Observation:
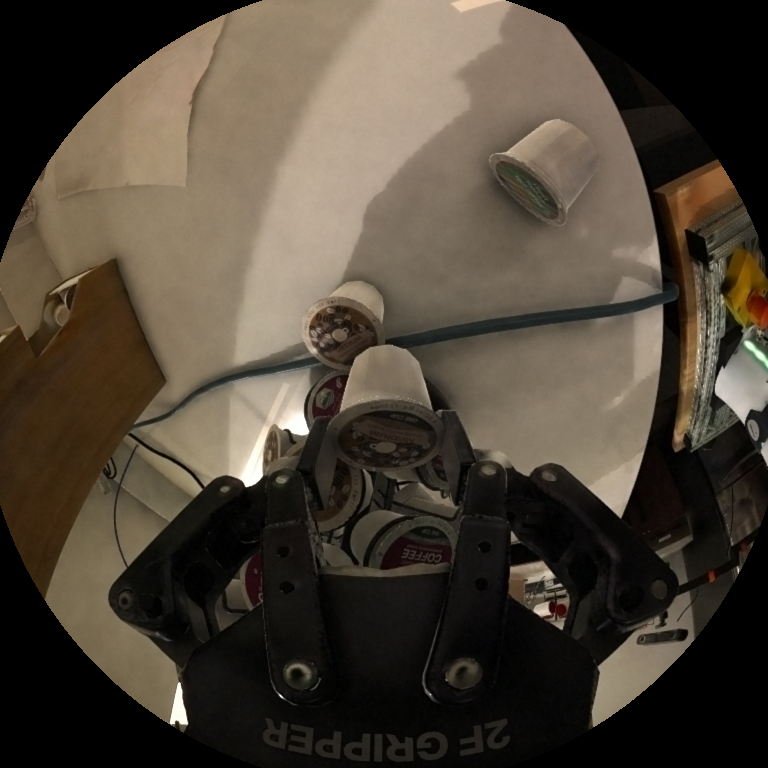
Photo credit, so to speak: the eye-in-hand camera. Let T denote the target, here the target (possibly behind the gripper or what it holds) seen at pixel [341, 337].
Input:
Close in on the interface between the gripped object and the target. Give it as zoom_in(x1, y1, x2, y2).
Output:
zoom_in(240, 210, 540, 510)
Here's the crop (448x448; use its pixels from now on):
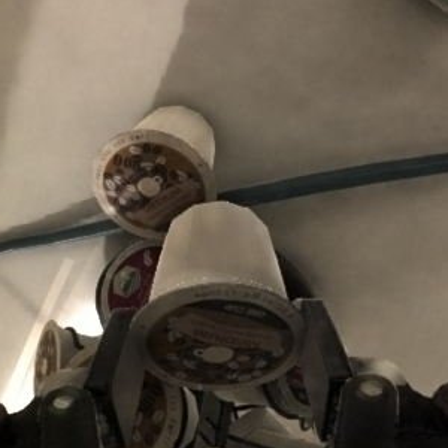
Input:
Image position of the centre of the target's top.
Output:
(151, 190)
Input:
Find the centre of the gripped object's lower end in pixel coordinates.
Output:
(217, 242)
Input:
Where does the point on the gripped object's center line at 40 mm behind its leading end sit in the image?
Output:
(218, 333)
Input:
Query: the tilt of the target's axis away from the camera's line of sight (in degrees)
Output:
36°
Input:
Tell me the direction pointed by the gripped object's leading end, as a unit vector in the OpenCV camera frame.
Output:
[-0.01, -0.67, 0.74]
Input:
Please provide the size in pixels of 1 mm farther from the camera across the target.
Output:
2.1
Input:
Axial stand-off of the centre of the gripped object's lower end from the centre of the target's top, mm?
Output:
17 mm
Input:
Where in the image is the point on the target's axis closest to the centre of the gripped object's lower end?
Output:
(138, 216)
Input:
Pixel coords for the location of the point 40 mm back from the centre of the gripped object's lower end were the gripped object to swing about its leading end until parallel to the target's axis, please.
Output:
(198, 330)
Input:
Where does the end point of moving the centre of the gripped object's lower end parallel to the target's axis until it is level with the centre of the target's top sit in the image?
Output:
(223, 215)
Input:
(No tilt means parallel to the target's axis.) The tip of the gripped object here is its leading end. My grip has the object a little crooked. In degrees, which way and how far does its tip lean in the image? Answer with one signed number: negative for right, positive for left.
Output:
8°
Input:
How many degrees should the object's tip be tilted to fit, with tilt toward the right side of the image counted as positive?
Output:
8°
